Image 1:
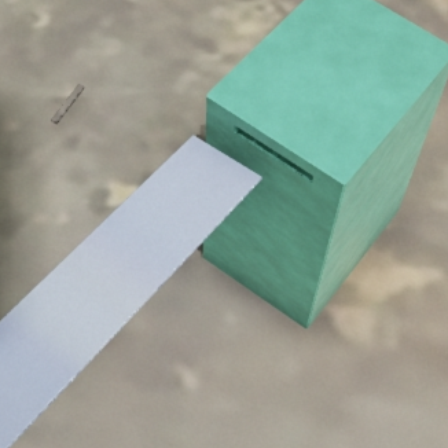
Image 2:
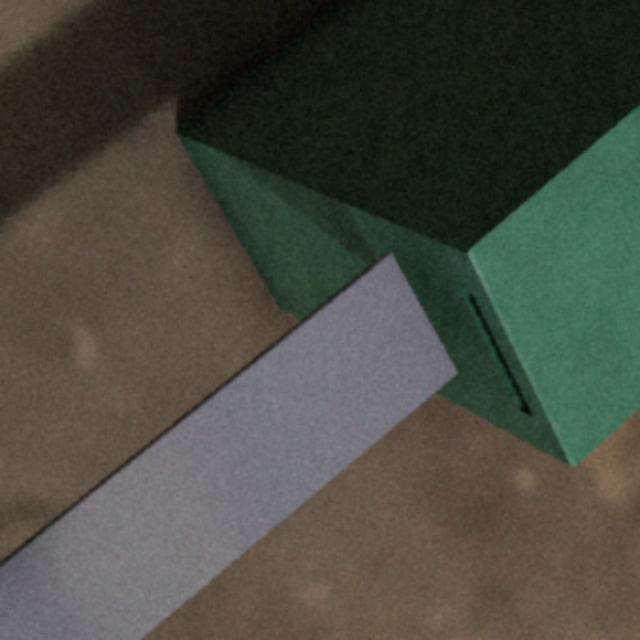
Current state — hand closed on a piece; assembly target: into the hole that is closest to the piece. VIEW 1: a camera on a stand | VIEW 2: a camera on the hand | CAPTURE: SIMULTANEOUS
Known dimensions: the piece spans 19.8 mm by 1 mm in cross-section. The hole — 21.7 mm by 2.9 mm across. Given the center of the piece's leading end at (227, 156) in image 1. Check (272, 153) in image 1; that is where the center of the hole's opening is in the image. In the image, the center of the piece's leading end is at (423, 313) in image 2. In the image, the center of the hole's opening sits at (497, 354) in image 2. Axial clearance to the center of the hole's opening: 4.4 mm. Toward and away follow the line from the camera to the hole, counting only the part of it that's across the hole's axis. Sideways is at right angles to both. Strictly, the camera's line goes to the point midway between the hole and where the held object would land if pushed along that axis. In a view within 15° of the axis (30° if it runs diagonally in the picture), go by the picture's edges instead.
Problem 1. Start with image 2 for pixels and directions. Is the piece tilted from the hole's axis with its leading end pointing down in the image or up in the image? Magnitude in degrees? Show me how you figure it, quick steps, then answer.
Leading end at (423, 313)
50 mm back along its center line: (112, 567)
If it were straight, that would be at (117, 574)
The difference has a component of 7.9 px up in the image
At about 8.45 px/mm, that's 7.9 / 8.45 = 0.9 mm
Its back end leans asin(0.9 / 50) = 1° that way, so its leading end points down in the image
Answer: 1 degree down
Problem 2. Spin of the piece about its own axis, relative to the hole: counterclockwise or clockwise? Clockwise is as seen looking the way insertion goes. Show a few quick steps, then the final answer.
Across its leading end, its midline runs from (390, 252) to (455, 371)
Matched to the hole, that would run from (394, 254) to (451, 369)
So it's rolled about 5° counterclockwise
Answer: Counterclockwise
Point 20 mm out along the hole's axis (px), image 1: (216, 214)
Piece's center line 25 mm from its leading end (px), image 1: (152, 231)
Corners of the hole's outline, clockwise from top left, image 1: (234, 124), (313, 176), (311, 183), (233, 132)
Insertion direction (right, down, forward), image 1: [0.55, -0.66, 0.51]
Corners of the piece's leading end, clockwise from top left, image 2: (388, 251), (392, 253), (457, 372), (453, 370)
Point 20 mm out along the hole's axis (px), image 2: (382, 454)
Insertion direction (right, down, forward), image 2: [0.74, -0.63, 0.24]
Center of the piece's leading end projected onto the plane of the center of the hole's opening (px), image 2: (449, 291)
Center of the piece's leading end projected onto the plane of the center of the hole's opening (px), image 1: (239, 144)
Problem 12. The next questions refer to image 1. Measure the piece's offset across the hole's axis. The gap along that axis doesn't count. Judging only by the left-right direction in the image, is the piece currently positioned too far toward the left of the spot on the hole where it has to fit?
Yes
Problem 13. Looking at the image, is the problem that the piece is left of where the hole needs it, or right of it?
It's left of it.
